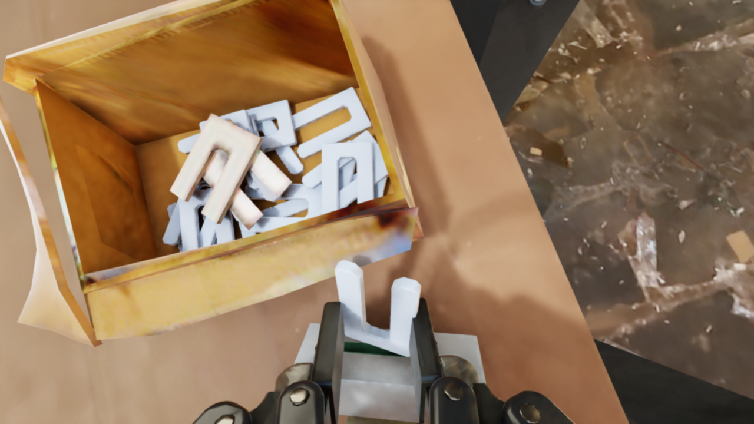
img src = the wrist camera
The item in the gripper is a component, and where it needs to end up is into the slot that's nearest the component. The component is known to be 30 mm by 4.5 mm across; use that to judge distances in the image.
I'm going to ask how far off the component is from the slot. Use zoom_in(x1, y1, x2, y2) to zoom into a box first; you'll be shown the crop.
zoom_in(240, 190, 470, 420)
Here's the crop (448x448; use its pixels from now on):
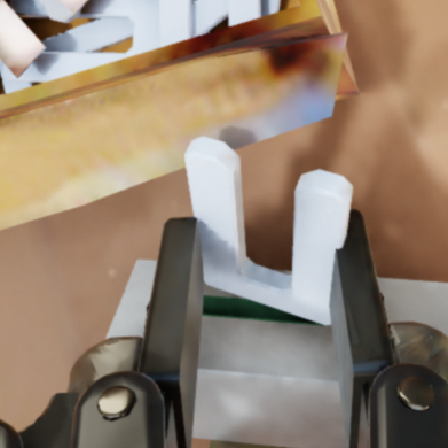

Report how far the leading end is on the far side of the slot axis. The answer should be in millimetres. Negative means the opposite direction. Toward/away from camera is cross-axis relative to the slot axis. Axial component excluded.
-6

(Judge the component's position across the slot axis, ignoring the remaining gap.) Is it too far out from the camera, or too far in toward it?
Too far in toward the camera, 6 mm.

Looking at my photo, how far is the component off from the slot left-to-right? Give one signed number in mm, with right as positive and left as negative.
+4 mm

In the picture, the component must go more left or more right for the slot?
More left

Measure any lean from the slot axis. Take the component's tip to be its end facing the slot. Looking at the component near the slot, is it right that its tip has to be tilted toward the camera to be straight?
Yes

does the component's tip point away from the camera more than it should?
yes

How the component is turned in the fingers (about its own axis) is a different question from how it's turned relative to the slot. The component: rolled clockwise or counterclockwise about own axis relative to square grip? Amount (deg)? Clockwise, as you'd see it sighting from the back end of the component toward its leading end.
clockwise, 21 degrees

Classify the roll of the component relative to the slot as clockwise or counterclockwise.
clockwise

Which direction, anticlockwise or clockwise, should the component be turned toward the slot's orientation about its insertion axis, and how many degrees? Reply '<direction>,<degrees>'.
anticlockwise,13

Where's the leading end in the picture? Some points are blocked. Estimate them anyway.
(269, 296)

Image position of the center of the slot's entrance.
(253, 309)

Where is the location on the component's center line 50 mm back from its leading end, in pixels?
(266, 164)

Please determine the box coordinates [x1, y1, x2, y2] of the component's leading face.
[203, 267, 336, 328]

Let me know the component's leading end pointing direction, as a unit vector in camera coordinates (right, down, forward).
[0.01, 0.72, 0.70]

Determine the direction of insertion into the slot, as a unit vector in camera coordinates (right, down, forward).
[0.01, 0.90, 0.43]

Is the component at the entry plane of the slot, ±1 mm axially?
no

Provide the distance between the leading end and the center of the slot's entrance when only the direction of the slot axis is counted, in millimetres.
10 mm

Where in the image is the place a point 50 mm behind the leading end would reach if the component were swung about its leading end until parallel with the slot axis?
(267, 102)

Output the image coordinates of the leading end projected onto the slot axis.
(252, 277)

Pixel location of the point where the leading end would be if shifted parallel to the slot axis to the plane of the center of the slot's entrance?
(269, 329)

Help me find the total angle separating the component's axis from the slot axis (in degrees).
19 degrees
